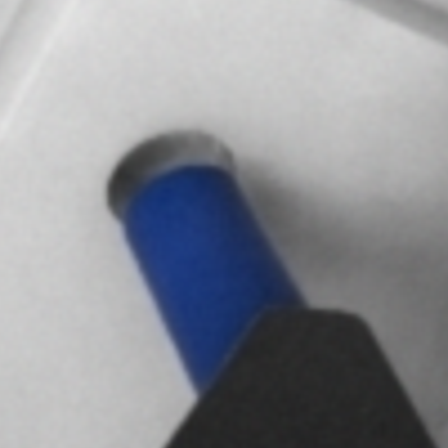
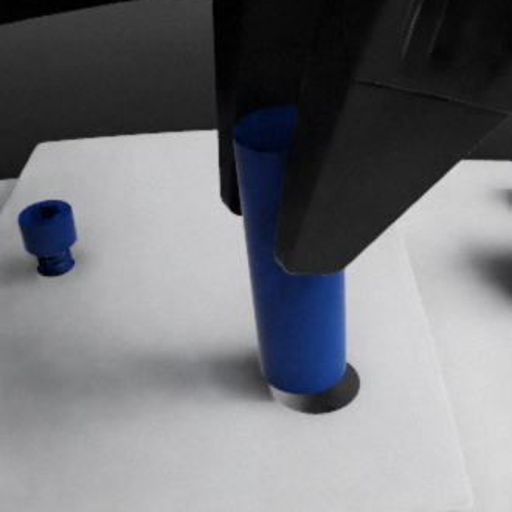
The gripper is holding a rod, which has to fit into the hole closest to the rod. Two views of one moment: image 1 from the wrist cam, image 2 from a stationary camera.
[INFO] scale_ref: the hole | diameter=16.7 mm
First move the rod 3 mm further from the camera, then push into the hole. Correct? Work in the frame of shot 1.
Not yet. That move goes the wrong way. Swing the rod's back end 4 degrees to the left, pivoting on its leading end. Shift the rod 3 mm nearer to the camera. Then slide it straight in.

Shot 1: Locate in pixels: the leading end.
(182, 212)

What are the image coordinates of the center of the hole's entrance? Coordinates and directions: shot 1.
(172, 185)

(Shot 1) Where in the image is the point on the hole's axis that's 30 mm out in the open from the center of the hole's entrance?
(244, 362)

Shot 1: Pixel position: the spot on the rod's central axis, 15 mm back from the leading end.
(224, 293)

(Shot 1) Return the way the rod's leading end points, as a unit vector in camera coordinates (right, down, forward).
[-0.37, -0.68, 0.64]

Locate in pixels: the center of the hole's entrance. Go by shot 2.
(314, 381)

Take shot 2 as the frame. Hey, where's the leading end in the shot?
(303, 365)

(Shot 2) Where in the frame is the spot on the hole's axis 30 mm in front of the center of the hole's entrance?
(316, 245)

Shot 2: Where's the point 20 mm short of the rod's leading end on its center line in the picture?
(297, 280)

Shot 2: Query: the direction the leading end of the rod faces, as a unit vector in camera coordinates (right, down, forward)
[0.11, 0.71, 0.69]

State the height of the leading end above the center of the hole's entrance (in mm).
2

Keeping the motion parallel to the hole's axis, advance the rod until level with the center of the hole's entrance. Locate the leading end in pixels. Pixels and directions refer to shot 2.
(303, 374)

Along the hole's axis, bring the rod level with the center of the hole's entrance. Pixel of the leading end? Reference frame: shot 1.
(177, 200)
